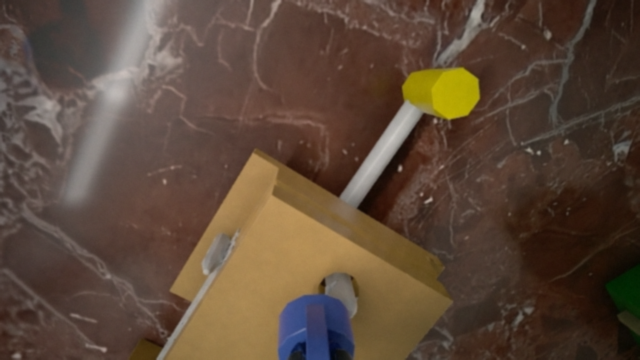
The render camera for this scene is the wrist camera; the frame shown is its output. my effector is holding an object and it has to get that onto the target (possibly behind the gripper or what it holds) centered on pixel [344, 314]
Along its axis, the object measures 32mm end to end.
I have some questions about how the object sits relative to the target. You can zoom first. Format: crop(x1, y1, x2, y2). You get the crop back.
crop(250, 240, 370, 360)
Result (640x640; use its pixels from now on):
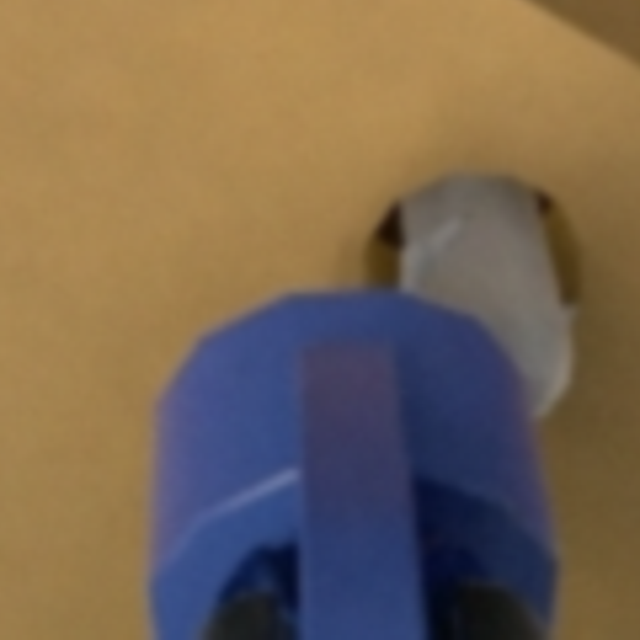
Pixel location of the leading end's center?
(344, 419)
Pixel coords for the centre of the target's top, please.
(502, 396)
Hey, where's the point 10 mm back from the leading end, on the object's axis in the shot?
(353, 572)
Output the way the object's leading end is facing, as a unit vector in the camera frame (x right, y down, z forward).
[-0.06, -0.47, 0.88]
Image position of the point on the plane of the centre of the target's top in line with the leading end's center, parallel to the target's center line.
(342, 393)
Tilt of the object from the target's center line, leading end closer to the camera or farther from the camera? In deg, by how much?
12° closer
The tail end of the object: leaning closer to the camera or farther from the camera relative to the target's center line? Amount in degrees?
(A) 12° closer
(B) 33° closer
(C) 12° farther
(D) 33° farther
C
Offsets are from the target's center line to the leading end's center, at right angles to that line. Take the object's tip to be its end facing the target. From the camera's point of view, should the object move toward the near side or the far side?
Toward the far side.
